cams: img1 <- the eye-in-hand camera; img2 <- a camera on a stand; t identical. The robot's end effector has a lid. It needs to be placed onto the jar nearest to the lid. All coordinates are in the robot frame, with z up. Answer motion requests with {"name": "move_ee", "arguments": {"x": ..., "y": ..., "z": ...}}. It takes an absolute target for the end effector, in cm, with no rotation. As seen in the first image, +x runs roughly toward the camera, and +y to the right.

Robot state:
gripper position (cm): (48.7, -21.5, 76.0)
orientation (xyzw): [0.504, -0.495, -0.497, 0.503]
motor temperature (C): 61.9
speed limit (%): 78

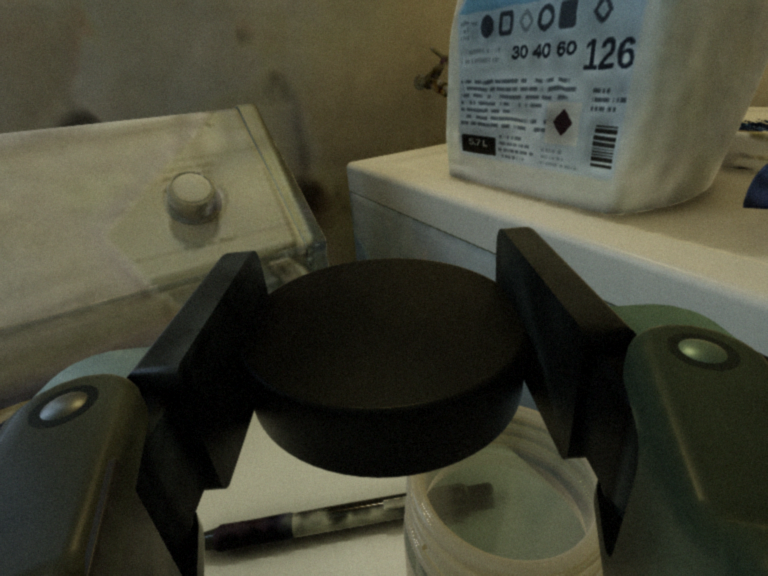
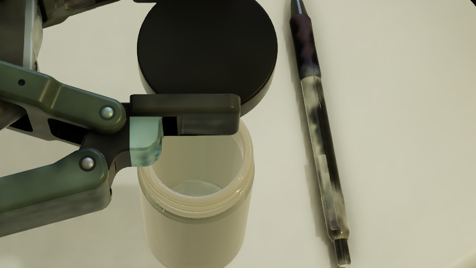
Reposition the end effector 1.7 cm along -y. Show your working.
Now at (48.7, -21.5, 76.0)
Move by (0.0, -1.7, 0.0)
x: 48.7 + 0.0 = 48.7
y: -21.5 - 1.7 = -23.2
z: 76.0 + 0.0 = 76.0
So: {"name": "move_ee", "arguments": {"x": 48.7, "y": -23.2, "z": 76.0}}
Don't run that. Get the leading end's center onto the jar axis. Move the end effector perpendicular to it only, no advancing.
{"name": "move_ee", "arguments": {"x": 49.1, "y": -19.1, "z": 76.0}}
